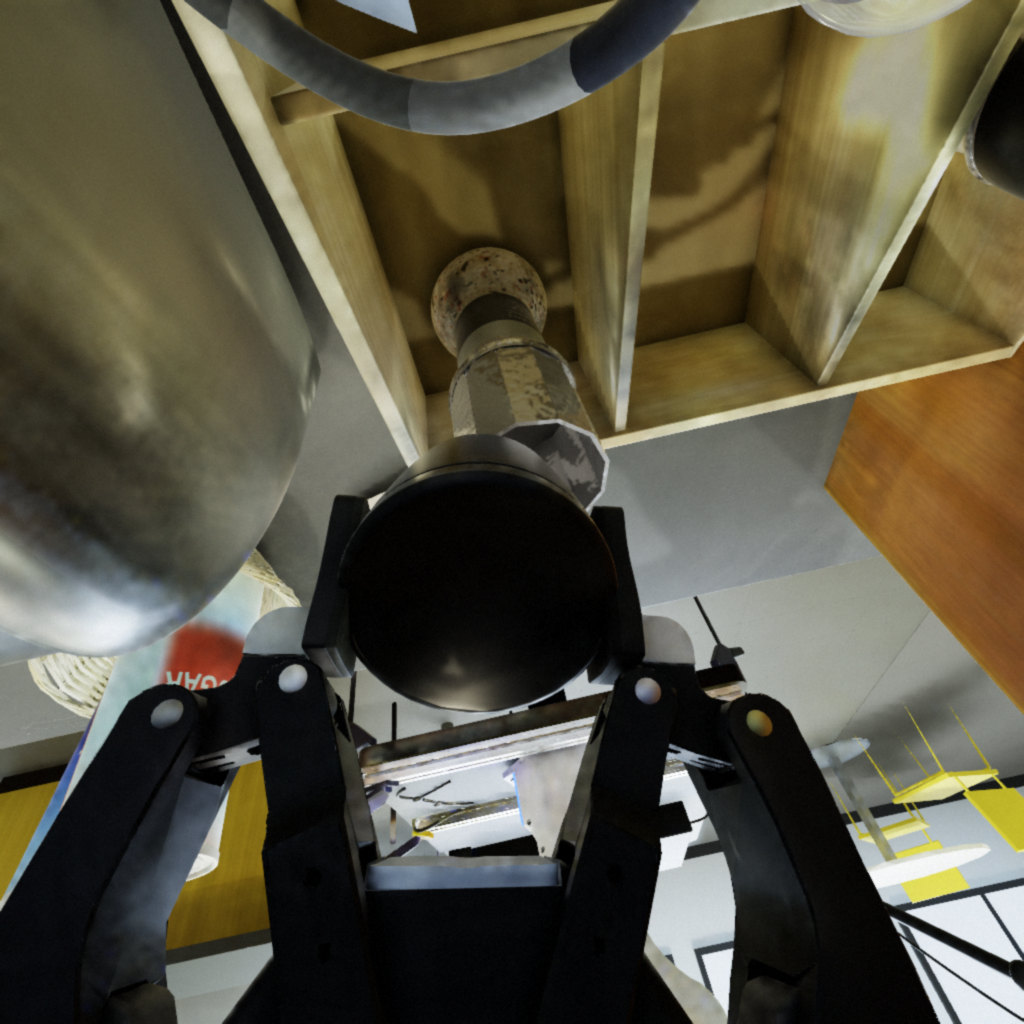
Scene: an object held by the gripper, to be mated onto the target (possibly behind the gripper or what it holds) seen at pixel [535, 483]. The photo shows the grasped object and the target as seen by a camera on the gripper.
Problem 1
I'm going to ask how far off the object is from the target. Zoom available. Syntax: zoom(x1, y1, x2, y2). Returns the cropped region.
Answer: zoom(230, 330, 690, 790)
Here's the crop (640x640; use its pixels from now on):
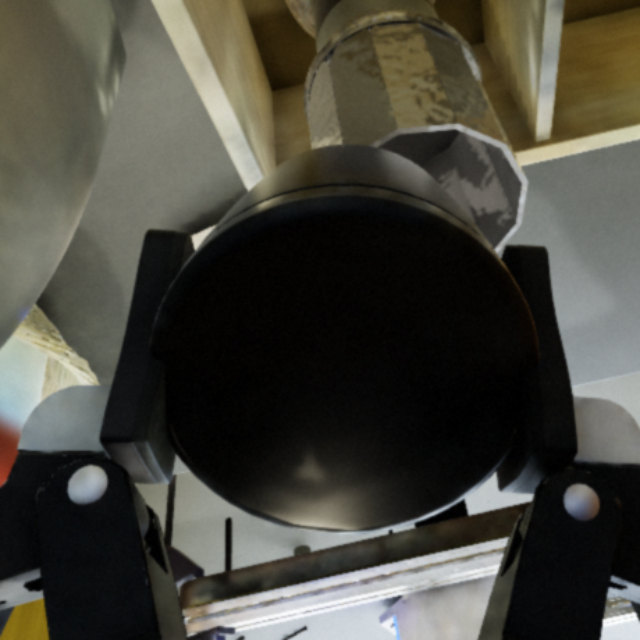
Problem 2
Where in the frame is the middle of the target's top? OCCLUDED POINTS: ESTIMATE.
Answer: (424, 214)
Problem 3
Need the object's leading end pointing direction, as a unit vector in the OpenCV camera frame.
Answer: [-0.06, -0.37, 0.93]
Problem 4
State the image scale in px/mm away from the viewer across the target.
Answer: 3.2
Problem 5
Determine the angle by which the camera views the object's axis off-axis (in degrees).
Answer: 22°
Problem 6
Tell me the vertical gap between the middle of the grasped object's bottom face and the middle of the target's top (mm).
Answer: 13 mm
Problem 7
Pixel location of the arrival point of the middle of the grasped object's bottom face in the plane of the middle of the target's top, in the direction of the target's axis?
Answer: (343, 219)
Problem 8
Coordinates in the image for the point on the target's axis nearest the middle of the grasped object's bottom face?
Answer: (434, 250)
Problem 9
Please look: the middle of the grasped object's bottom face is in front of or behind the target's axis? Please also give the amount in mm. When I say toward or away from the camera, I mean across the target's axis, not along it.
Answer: In front, 4 mm
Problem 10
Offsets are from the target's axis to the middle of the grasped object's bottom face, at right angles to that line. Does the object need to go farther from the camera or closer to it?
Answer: Farther from the camera, by 4 mm.
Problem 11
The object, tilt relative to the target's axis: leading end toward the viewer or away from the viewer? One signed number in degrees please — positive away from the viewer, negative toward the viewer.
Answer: 23
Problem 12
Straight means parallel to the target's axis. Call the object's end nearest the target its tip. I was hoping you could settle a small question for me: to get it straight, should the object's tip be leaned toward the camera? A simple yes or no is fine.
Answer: Yes
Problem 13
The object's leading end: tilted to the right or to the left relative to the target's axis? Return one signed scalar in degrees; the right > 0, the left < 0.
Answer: 1
